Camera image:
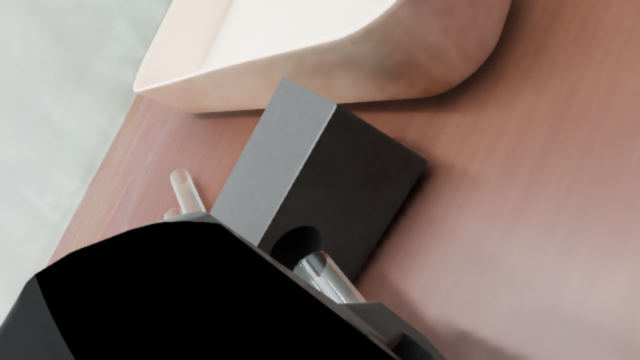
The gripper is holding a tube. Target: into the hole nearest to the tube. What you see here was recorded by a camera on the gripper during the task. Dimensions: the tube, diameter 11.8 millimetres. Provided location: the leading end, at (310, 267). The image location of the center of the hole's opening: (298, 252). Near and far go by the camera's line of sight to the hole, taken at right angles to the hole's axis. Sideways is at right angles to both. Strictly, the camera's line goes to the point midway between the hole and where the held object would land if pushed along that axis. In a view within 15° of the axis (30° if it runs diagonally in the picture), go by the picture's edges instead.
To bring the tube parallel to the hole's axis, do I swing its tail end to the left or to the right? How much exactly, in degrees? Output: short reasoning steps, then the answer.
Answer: Leading end at (310, 267)
10 mm back along its center line: (330, 293)
If it were straight, that would be at (328, 291)
The difference has a component of 0.3 px to the right
At about 3.96 px/mm, that's 0.3 / 3.96 = 0.1 mm
Its tail end leans asin(0.1 / 10) = 1° that way, so its leading end points to the left
Answer: Left, 1°

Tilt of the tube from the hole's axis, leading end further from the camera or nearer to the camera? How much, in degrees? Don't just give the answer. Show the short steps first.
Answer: If it were straight, the tube would be seen about 48° from end-on
It's seen about 56° from end-on
Its tail end leans 56 - 48 = 8° further from the camera, so its leading end points nearer to the camera
Answer: Nearer, 8°

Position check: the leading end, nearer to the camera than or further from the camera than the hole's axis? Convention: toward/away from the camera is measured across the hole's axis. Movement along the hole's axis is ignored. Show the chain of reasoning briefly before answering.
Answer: Leading end at (310, 267), hole at (298, 252)
Gap along the axis ≈ 2.2 mm
Pushed straight in, it lands at (306, 263)
Its miss has a component of 13.9 px further from the camera
Scale that way ≈ 2.54 px/mm
Offset = 13.9 / 2.54 = 5.5 mm
Answer: Further

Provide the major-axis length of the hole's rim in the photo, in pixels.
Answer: 62 px

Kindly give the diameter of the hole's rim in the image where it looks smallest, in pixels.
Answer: 43 px

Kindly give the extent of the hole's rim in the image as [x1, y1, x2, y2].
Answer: [269, 226, 324, 277]

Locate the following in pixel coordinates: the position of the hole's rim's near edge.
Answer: (284, 234)

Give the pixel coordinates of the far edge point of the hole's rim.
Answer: (310, 268)
